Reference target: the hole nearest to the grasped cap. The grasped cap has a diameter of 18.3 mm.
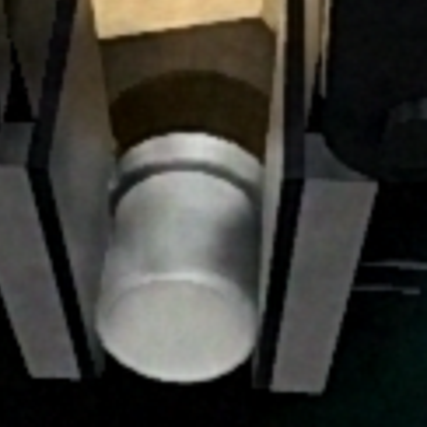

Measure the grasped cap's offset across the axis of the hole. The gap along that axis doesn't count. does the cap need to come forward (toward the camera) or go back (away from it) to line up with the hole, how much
forward, 3.5 mm
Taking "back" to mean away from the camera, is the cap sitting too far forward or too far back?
too far back
